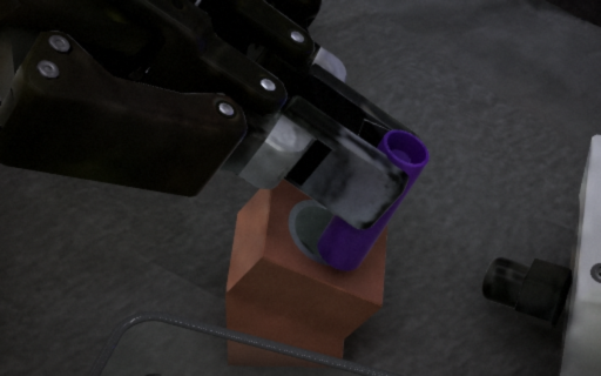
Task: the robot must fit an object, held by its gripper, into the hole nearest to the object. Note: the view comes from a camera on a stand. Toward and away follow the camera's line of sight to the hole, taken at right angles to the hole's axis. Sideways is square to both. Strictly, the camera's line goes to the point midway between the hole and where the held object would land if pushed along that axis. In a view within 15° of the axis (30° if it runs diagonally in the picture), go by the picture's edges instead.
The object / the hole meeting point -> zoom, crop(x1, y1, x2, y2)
crop(230, 140, 450, 360)
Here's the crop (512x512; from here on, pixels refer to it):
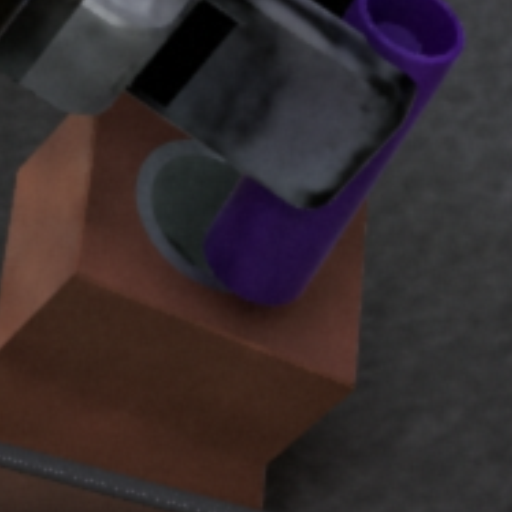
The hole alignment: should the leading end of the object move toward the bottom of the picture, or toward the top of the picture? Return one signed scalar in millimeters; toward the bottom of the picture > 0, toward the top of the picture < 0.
-7.8
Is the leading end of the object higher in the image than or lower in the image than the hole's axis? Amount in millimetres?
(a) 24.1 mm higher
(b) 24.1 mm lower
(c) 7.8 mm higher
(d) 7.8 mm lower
d
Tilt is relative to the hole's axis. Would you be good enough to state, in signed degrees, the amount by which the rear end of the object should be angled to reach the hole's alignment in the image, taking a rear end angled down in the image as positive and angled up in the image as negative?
+10.3°
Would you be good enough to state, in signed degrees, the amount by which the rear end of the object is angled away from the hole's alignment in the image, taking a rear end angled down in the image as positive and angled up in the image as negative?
-10.3°
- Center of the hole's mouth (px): x=212, y=215
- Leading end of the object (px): x=254, y=262
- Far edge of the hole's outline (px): x=249, y=181
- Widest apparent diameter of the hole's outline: 141 px
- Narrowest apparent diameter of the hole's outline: 100 px
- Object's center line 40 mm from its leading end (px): x=394, y=45
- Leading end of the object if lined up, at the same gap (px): x=222, y=206
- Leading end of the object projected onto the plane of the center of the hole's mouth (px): x=245, y=271
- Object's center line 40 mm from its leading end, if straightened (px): x=429, y=97
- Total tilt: 11.0°
